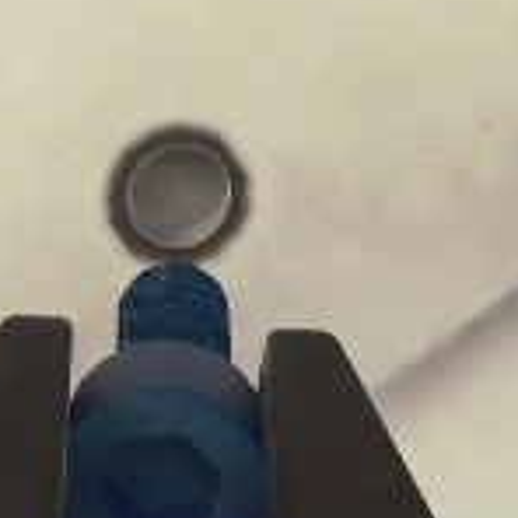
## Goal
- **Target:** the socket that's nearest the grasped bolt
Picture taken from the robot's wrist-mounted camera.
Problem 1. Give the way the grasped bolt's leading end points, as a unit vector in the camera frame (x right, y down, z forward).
[-0.07, -0.32, 0.94]
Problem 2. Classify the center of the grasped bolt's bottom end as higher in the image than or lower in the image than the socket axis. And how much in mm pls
2.9 mm lower
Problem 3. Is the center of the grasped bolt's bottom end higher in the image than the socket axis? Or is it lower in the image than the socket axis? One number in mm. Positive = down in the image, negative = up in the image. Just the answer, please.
2.9
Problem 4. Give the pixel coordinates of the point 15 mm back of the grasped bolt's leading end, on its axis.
(168, 397)
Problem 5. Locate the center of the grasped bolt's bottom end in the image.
(174, 312)
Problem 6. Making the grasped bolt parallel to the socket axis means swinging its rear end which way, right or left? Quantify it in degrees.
1.1 degrees right
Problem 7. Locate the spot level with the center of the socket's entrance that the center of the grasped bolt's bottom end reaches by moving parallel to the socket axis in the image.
(175, 230)
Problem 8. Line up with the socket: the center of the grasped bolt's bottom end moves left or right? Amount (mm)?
0.2 mm right
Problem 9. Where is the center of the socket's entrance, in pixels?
(178, 197)
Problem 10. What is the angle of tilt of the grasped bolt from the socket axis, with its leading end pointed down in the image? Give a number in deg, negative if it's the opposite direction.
-8.1
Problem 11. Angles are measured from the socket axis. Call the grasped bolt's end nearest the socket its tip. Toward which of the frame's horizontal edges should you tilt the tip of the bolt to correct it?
Toward the bottom edge
